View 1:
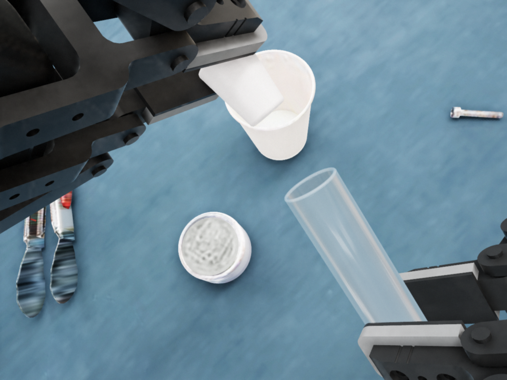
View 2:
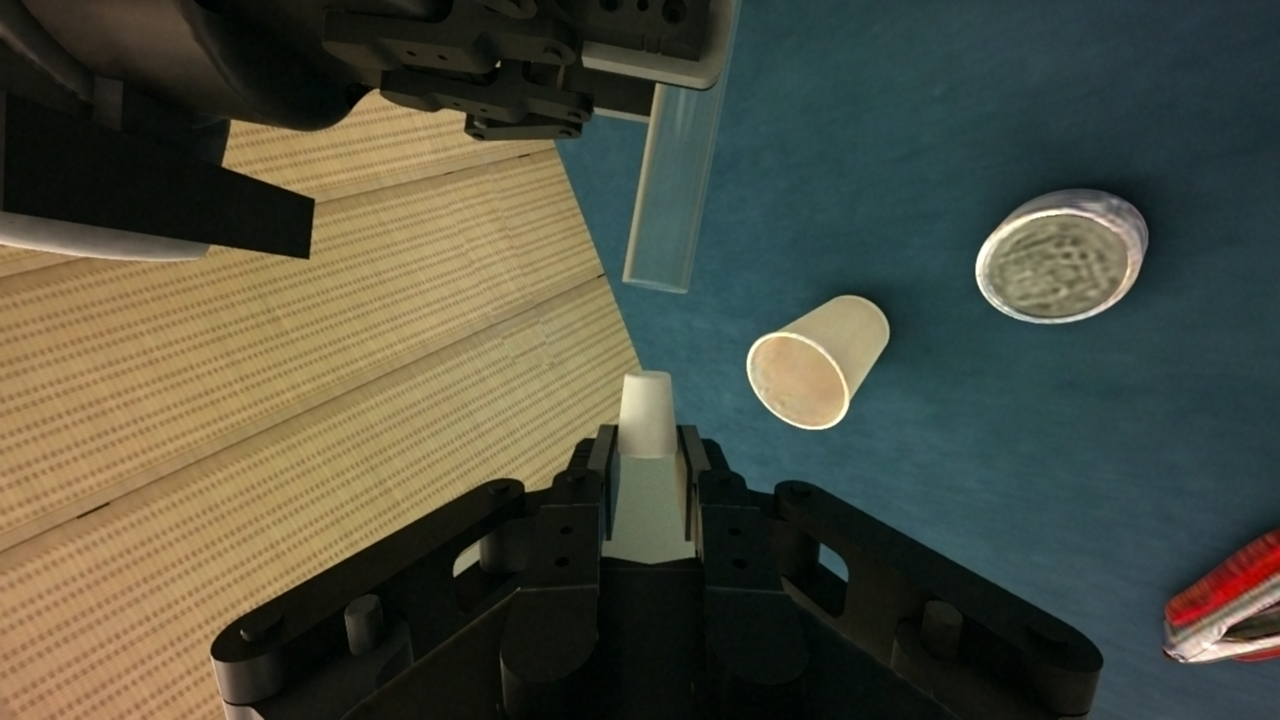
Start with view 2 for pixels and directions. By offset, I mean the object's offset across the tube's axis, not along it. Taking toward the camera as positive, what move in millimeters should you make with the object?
5.1 mm
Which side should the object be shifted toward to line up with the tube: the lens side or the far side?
the lens side
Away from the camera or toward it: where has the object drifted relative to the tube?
Away from it
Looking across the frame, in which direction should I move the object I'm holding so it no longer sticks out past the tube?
To the left.
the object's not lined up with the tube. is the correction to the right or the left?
to the left
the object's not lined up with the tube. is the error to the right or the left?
to the right
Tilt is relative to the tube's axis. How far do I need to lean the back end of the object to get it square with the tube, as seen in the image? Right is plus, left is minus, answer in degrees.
-10°
